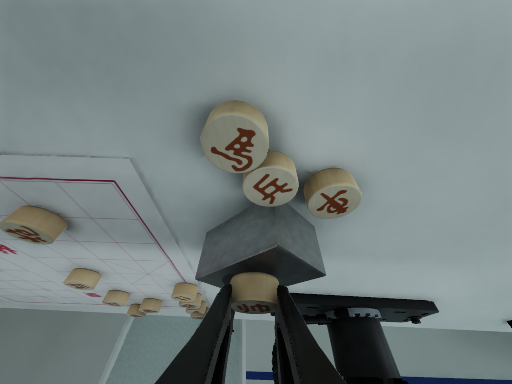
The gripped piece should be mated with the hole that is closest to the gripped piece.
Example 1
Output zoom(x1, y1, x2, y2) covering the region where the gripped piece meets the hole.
zoom(180, 220, 330, 370)
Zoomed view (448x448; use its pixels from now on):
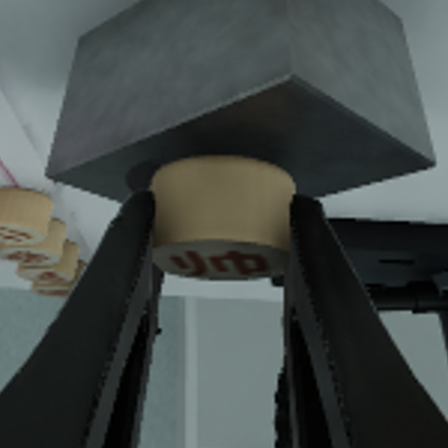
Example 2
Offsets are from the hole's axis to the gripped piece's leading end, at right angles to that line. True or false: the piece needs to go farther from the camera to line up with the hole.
True
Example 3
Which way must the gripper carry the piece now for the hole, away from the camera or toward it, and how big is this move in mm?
Away from the camera, 14 mm.
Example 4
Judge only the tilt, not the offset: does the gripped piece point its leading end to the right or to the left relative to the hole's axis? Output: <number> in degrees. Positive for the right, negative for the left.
0.0
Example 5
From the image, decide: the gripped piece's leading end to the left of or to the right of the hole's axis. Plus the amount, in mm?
4 mm right
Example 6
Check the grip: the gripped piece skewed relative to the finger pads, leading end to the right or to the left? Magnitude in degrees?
0.0°
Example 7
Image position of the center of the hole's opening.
(198, 183)
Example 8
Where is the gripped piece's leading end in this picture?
(223, 180)
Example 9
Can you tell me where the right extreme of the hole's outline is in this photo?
(272, 186)
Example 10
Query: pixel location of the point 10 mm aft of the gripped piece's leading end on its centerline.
(221, 245)
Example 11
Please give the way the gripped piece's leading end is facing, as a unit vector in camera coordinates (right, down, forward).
[0.02, -0.71, 0.71]
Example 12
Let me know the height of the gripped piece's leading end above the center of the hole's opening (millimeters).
4
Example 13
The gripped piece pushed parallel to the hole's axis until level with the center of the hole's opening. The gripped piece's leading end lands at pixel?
(223, 157)
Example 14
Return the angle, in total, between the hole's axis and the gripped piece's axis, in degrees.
0.3
